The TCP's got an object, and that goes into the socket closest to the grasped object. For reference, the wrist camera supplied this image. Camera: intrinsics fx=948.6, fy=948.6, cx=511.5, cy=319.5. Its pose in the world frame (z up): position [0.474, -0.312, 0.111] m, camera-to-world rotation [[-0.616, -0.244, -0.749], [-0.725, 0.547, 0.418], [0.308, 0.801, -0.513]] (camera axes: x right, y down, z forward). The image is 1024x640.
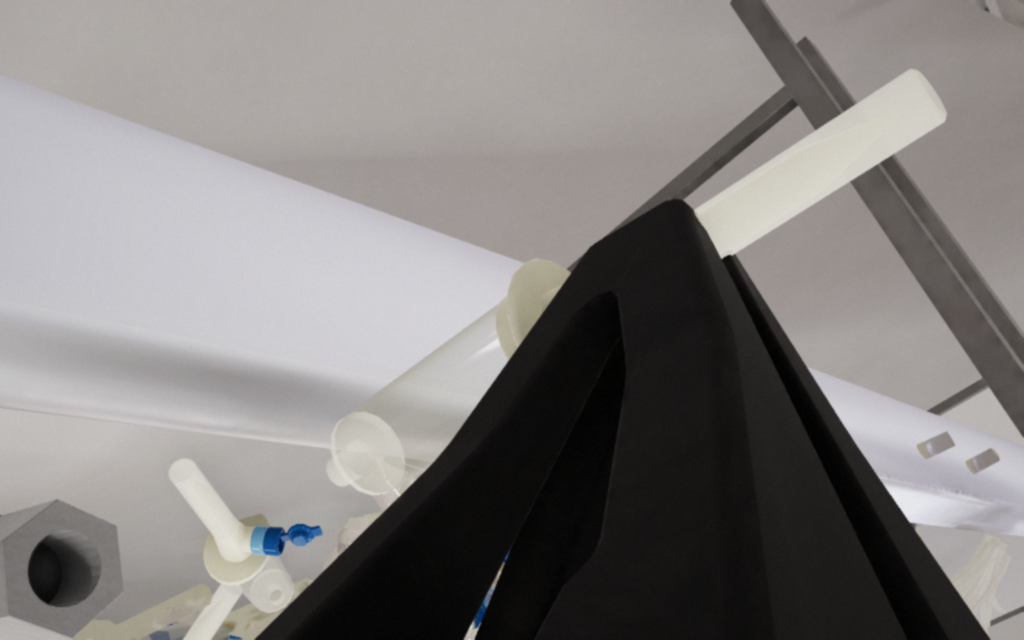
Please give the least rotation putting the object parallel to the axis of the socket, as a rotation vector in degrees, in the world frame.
[-12, -2, -6]
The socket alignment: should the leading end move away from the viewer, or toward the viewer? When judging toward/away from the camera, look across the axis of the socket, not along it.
toward
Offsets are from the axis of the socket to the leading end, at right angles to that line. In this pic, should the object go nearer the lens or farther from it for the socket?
Nearer
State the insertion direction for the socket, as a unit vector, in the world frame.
[0.00, 0.95, -0.32]
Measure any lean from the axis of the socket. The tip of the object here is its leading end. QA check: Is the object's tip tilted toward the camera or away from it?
The tip is tilted 2.8° away from the camera.
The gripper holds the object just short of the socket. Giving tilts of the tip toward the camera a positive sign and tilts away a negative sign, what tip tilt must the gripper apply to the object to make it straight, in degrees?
+2.8°
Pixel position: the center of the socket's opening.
(65, 568)
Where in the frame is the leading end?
(339, 471)
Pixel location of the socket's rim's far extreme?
(100, 559)
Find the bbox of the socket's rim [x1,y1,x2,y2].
[27, 529, 101, 607]
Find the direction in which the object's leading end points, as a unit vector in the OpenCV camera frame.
[-0.69, 0.47, 0.56]
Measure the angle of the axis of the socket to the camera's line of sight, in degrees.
28.4°
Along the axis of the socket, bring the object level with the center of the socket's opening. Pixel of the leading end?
(68, 538)
